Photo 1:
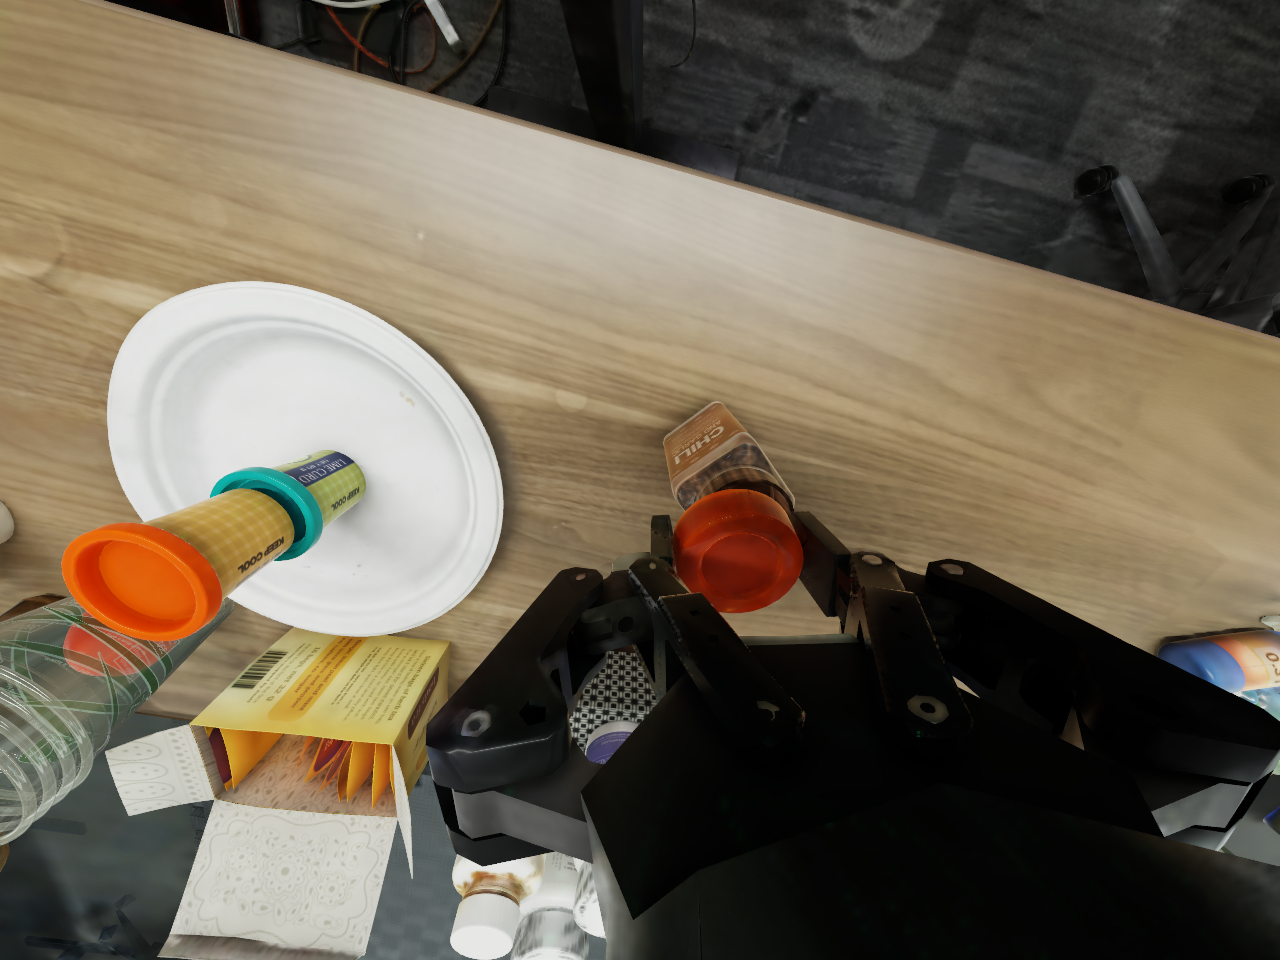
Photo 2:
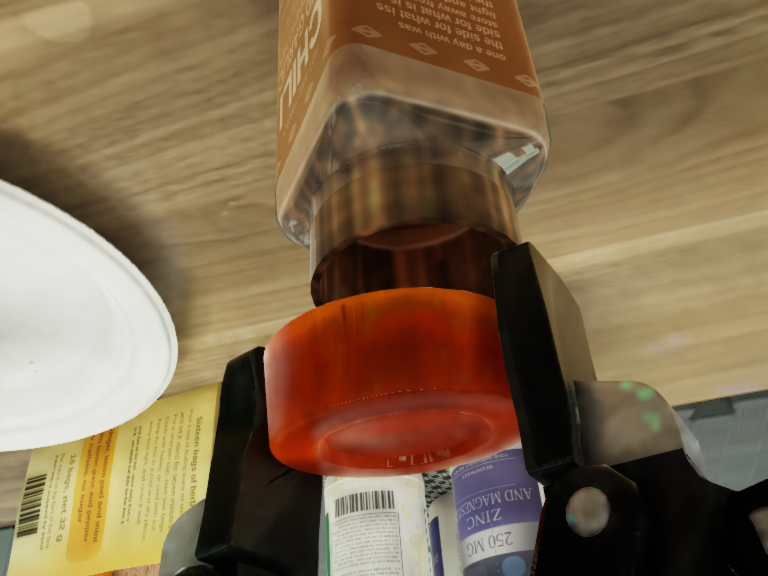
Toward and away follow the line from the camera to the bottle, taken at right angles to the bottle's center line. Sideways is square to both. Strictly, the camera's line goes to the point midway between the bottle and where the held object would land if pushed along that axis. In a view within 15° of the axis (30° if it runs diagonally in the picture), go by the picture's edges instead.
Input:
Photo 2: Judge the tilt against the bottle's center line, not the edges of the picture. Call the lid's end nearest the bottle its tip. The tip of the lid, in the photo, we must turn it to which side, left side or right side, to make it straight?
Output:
right
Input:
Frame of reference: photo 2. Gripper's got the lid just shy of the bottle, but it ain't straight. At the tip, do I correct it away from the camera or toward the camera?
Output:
Away
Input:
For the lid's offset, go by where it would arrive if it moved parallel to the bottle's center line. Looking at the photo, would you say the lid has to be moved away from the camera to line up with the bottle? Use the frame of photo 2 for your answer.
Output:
No
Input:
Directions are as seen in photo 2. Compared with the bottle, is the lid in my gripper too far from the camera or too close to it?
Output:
It's too far from the camera.
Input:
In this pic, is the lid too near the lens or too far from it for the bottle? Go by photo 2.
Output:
Too far
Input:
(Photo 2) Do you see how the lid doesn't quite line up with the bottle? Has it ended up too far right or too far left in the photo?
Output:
It's ended up too far left.
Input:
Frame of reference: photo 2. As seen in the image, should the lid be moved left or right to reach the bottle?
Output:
Right
